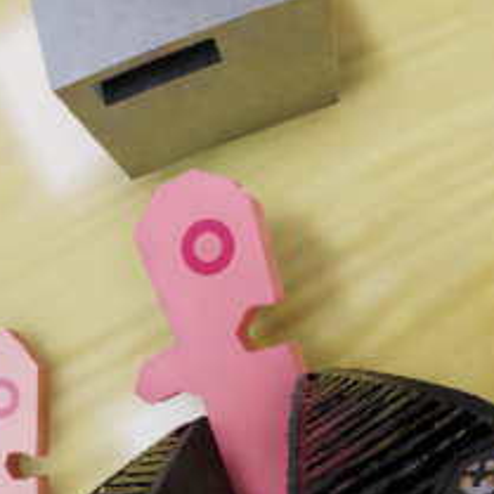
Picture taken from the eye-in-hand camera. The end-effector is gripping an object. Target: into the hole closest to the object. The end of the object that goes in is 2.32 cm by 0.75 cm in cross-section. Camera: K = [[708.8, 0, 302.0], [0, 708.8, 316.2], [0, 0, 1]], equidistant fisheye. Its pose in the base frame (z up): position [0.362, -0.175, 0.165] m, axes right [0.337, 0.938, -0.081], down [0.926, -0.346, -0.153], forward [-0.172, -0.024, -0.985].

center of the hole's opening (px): (157, 72)
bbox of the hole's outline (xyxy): [90, 36, 222, 106]
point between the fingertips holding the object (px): (265, 412)
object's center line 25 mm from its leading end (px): (226, 306)
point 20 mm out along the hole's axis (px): (185, 157)
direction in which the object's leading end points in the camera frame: [-0.34, -0.94, 0.06]
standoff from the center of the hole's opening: 0.0242 m
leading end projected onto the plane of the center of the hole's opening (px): (148, 75)

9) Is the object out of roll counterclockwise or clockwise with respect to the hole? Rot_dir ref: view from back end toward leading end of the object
counterclockwise

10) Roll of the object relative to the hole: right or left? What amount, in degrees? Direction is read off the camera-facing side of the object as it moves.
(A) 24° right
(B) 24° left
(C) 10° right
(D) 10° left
D

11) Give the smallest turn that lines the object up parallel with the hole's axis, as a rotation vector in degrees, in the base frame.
[0, -6, 0]

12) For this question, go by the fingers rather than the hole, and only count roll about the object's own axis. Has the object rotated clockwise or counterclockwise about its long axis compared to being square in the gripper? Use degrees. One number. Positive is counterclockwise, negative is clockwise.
1

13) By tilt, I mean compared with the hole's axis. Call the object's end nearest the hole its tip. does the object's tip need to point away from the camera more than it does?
yes

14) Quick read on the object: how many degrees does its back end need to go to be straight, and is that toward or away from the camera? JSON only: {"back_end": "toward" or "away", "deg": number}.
{"back_end": "toward", "deg": 6}

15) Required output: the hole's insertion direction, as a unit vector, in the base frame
[-1.00, 0.00, 0.00]
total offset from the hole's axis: 0.0019 m
